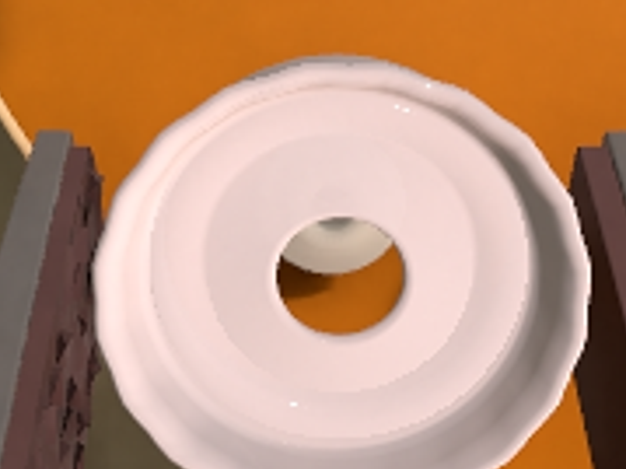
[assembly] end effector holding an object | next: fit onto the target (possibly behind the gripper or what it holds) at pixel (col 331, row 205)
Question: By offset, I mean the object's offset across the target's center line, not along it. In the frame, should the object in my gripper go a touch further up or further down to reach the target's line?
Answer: up
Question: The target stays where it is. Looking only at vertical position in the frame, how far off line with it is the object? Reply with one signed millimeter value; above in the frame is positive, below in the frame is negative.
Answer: -3.2 mm
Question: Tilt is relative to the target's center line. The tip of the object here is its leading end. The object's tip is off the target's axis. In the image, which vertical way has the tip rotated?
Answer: Up
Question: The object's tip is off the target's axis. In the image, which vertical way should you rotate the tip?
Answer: Down
